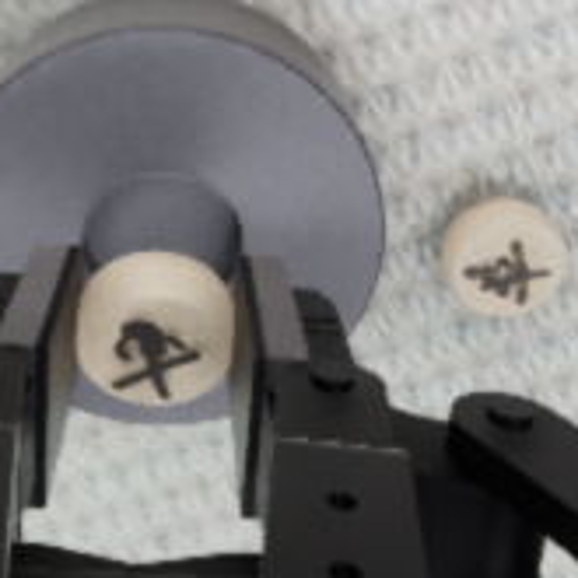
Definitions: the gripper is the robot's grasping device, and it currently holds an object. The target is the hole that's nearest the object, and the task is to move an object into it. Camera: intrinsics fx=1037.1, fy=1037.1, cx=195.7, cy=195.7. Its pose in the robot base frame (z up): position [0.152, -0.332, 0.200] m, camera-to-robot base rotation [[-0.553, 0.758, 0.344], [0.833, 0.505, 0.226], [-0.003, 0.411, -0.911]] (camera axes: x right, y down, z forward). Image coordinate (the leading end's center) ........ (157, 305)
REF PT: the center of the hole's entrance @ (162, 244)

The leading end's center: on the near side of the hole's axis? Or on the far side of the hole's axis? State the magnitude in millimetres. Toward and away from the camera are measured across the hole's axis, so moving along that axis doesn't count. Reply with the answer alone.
4.6 mm to the near side
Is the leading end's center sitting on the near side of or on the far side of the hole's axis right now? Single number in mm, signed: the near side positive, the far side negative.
4.6
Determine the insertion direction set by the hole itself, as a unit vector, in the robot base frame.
[0.00, 0.00, -1.00]
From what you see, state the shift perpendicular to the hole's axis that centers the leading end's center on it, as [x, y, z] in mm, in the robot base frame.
[4.0, 2.3, 0.0]
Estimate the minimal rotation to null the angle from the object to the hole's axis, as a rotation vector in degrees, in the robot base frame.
[6, -11, 0]
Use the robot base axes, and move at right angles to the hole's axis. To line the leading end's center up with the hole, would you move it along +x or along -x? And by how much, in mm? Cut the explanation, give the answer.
4.0 mm +x
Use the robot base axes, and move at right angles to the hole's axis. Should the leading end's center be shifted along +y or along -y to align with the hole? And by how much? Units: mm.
2.3 mm +y
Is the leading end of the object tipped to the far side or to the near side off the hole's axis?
near side
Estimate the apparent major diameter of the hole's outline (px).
161
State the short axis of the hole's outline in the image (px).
143
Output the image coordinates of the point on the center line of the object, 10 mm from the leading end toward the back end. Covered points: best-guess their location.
(154, 351)
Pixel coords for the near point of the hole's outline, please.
(167, 170)
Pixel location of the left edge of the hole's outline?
(81, 238)
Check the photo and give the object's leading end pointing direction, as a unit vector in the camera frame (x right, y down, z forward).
[0.01, -0.60, 0.80]
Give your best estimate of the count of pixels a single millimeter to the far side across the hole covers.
4.8
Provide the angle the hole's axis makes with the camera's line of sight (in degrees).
27
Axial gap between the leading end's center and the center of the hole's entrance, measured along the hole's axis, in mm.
30.3 mm
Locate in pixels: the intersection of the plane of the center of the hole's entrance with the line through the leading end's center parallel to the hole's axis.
(163, 221)
